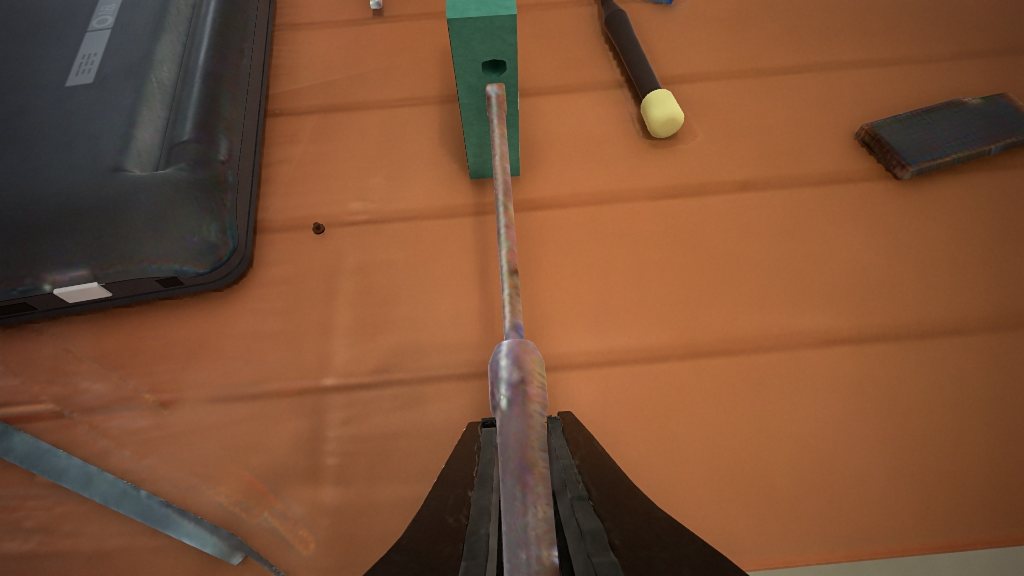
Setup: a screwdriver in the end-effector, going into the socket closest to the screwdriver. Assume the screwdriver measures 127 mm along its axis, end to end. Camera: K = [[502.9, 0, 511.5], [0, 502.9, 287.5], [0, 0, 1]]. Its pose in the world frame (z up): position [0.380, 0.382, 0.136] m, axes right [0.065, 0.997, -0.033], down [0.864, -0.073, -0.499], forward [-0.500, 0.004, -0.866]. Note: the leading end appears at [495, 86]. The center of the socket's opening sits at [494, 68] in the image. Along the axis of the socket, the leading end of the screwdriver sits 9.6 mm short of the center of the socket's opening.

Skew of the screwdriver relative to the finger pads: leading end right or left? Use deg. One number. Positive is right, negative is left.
0

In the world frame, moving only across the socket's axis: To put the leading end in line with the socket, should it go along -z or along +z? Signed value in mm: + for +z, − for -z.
-1.8

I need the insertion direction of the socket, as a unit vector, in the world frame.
[-1.00, 0.00, 0.00]

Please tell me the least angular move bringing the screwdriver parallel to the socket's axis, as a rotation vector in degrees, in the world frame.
[0, -5, 0]

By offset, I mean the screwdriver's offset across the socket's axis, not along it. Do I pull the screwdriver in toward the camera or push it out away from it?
Push it out away from the camera, 1.8 mm.

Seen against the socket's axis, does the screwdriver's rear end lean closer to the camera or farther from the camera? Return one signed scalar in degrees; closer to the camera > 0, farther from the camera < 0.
-5

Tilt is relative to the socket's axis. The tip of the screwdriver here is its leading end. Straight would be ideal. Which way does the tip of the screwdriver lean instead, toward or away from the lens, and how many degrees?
Toward the lens, 5°
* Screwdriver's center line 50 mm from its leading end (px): [507, 248]
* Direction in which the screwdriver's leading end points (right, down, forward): [-0.07, -0.90, 0.42]
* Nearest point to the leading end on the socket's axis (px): [495, 91]
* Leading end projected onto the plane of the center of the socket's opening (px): [493, 63]
